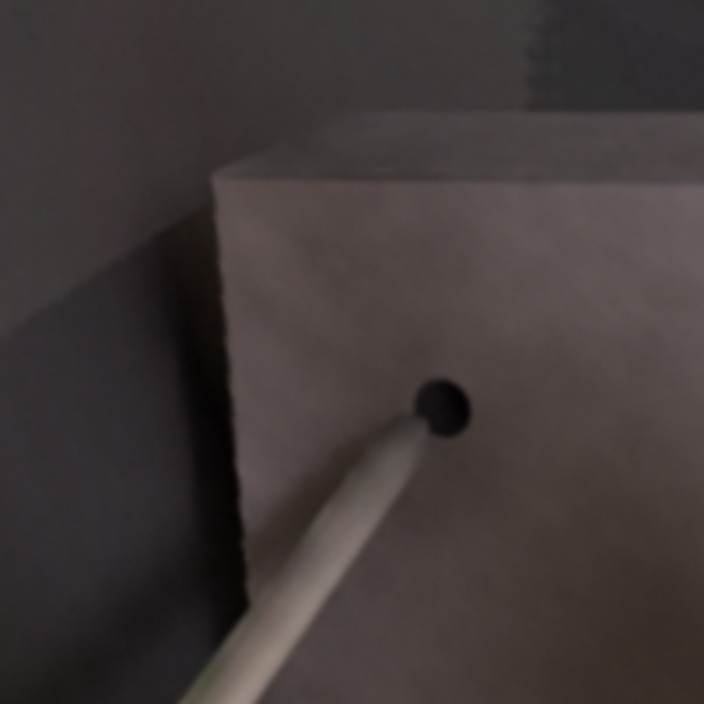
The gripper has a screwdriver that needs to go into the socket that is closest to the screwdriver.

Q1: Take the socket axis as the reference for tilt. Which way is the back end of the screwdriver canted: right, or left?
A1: It's canted right.
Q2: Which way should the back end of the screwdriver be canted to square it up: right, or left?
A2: It should be canted left.
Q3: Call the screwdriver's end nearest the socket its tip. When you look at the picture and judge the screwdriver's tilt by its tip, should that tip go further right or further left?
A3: The tip should go further right.
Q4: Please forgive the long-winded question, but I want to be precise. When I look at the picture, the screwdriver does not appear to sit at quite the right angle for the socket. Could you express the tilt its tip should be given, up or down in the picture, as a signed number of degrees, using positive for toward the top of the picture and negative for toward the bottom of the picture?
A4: -9.8°
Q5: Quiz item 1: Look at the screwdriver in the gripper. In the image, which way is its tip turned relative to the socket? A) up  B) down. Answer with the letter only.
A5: A
